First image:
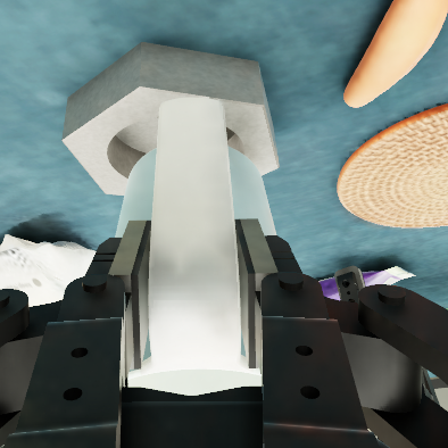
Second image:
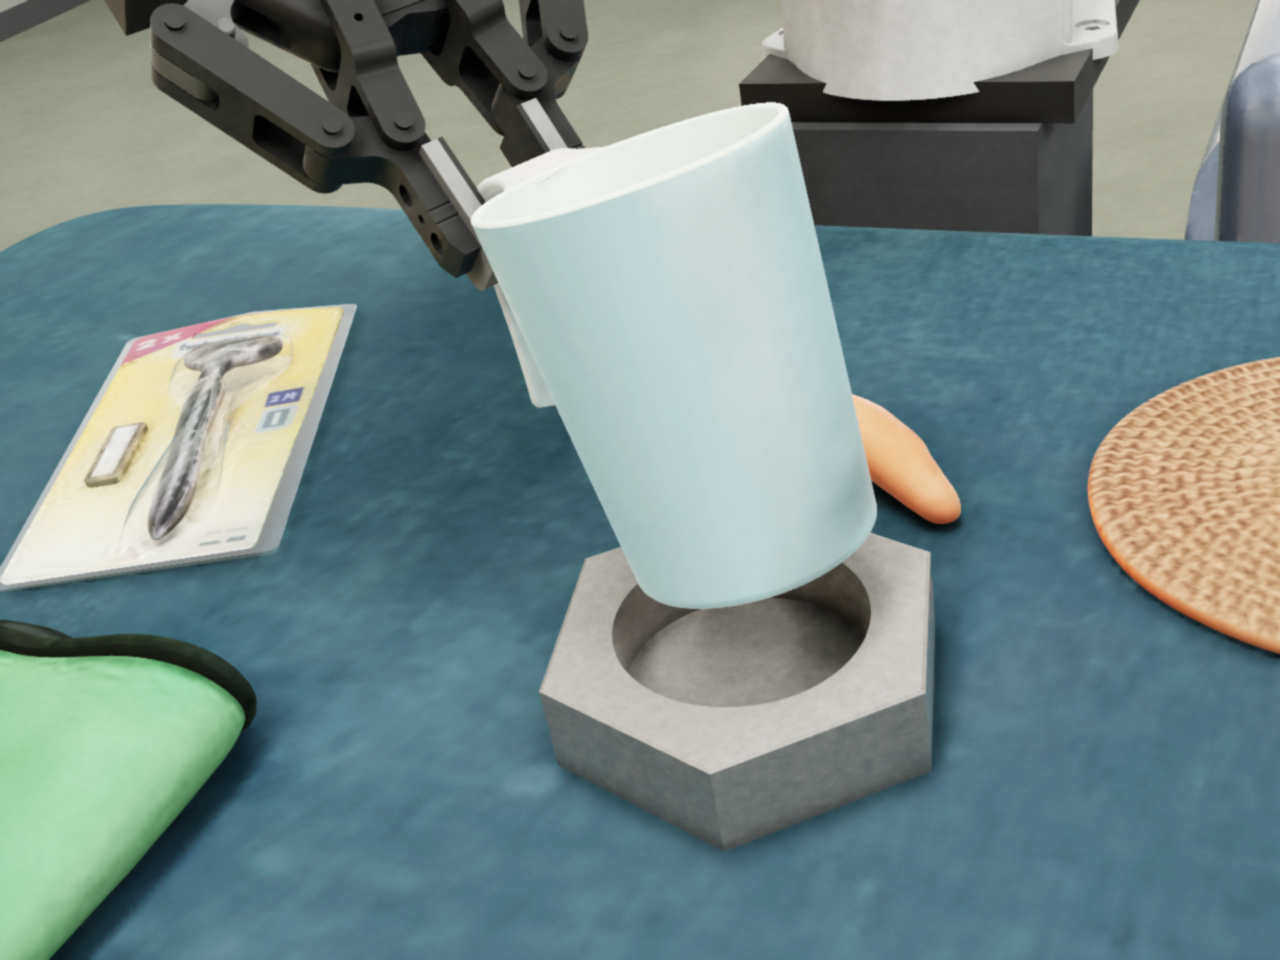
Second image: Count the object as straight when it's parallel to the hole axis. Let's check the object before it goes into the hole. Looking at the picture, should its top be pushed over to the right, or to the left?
Right
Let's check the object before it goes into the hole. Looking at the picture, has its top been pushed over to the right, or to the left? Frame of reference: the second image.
Left
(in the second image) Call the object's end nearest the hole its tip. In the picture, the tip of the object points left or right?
right
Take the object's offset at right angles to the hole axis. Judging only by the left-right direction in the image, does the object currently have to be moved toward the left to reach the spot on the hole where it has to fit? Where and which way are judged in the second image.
Yes
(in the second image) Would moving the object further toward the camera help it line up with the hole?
Yes
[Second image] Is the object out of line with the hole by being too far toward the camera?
No
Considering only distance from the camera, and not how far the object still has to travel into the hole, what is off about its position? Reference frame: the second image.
It is too far from the camera
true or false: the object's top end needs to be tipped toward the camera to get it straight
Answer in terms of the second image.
true
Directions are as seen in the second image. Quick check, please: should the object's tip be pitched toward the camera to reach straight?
No
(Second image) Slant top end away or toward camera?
toward
